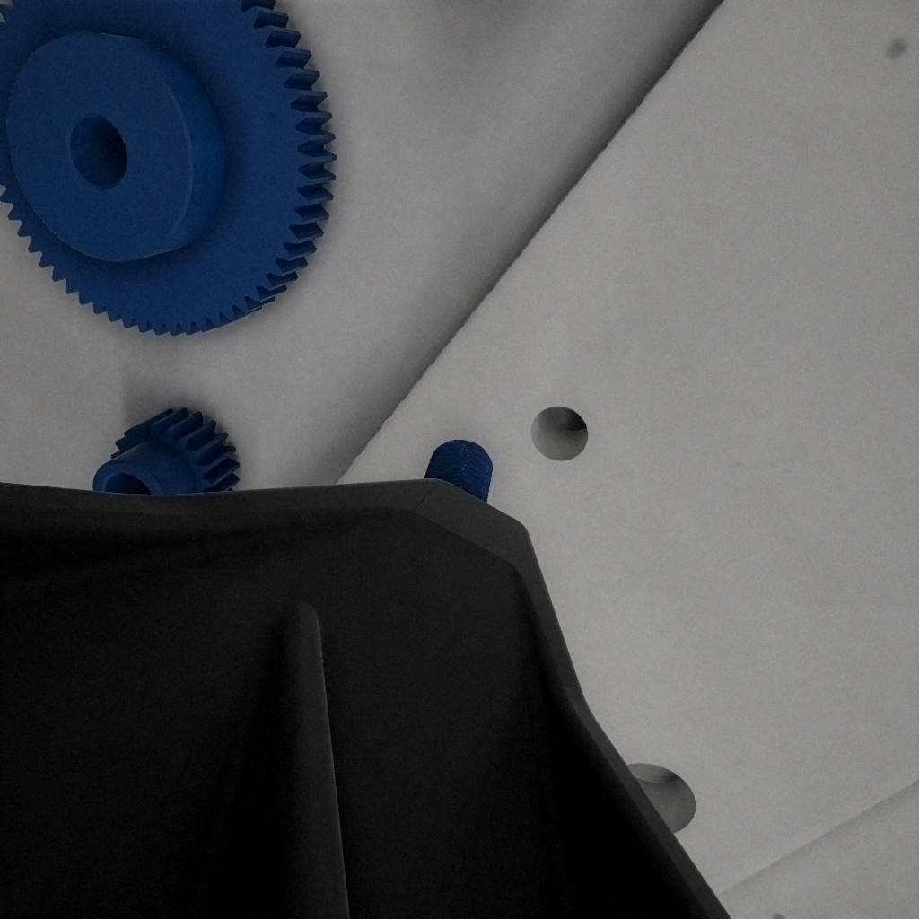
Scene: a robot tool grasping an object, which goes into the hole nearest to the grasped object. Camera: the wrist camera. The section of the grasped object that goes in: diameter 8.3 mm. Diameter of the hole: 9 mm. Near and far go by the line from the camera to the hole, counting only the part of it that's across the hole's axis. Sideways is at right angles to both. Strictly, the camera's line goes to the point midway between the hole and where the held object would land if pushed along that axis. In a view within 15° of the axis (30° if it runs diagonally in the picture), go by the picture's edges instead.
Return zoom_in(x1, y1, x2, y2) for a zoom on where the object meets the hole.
zoom_in(390, 260, 660, 530)
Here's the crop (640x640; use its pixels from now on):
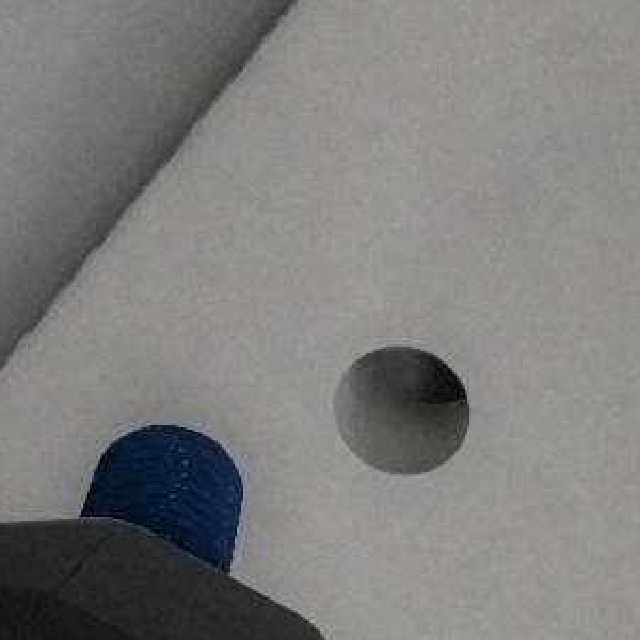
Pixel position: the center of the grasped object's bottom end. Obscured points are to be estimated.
(168, 488)
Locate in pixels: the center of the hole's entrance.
(400, 411)
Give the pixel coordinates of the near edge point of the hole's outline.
(434, 357)
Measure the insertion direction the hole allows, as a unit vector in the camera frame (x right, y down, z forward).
[0.28, -0.37, 0.89]
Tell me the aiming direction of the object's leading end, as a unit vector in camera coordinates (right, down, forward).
[0.13, -0.47, 0.87]
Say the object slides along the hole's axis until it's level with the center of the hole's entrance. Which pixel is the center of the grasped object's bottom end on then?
(278, 338)
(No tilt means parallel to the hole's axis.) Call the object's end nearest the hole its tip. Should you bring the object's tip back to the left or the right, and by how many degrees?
The right, 11°
